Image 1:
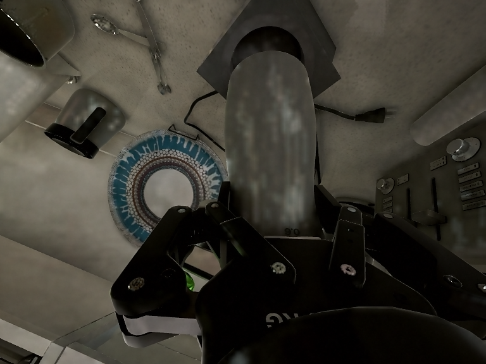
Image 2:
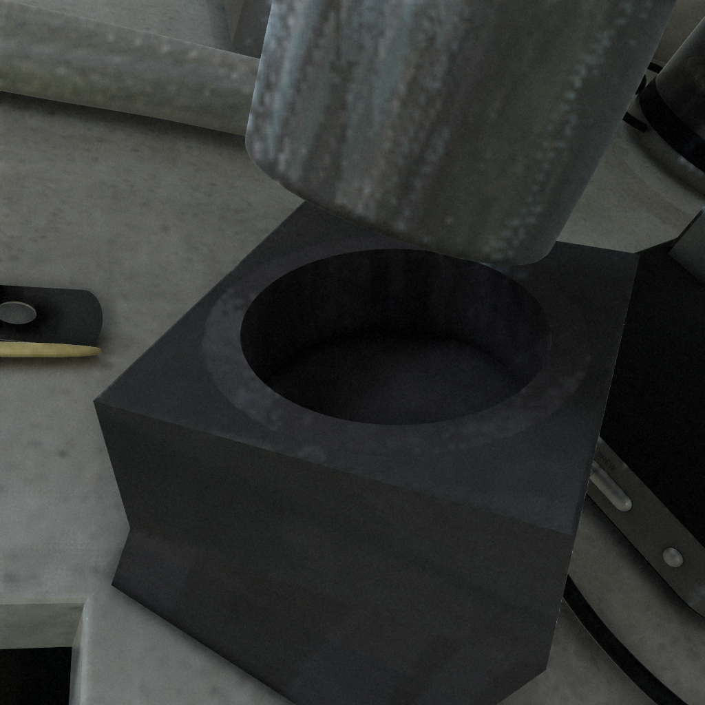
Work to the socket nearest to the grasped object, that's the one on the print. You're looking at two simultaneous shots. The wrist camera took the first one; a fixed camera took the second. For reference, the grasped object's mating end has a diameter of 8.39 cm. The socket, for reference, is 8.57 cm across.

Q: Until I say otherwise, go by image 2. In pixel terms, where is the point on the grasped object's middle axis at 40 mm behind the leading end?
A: (455, 39)
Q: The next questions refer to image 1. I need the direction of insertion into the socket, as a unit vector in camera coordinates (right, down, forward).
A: [0.07, -0.74, 0.67]
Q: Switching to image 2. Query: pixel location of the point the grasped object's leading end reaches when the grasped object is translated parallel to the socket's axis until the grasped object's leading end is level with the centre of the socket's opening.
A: (394, 321)
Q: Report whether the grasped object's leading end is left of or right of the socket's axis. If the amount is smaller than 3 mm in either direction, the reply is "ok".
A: ok
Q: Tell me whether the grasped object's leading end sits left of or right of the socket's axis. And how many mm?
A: 0.0 mm
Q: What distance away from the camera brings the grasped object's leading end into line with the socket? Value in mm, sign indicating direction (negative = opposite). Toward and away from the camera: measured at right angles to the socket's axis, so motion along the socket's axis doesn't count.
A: -0.7
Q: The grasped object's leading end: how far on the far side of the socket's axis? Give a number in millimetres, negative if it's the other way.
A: 0.7
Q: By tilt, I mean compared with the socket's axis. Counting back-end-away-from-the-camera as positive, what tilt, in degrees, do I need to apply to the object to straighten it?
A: -12 degrees
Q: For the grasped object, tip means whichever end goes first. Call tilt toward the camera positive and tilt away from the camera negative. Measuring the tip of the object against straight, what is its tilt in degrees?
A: +12°
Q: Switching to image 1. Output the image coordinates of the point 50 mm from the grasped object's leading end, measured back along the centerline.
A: (268, 126)
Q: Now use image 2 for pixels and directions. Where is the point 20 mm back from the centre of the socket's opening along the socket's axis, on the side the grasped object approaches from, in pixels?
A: (394, 259)
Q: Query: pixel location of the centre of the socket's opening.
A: (394, 322)
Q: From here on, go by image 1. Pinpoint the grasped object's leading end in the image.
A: (267, 85)
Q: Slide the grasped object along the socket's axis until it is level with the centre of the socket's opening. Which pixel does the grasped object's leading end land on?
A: (266, 72)
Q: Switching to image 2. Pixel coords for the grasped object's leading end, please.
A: (395, 201)
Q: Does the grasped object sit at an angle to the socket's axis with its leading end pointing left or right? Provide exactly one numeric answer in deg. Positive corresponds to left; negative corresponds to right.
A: 20
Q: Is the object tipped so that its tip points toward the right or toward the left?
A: Its tip points toward the left.
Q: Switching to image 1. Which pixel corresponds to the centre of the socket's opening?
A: (266, 72)
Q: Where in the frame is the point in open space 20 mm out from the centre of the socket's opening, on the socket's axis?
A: (266, 79)
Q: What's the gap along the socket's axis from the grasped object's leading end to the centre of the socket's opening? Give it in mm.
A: 36.4 mm
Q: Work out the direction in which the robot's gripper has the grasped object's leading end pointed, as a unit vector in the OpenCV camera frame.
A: [0.02, -0.94, 0.33]
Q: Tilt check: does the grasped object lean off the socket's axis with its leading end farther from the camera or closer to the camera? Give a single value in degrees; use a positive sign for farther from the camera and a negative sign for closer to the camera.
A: -23
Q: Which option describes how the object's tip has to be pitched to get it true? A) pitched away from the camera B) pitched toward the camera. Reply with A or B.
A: A
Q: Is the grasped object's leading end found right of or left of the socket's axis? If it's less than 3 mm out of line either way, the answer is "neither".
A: neither
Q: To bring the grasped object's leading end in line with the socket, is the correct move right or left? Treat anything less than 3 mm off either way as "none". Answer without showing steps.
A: none
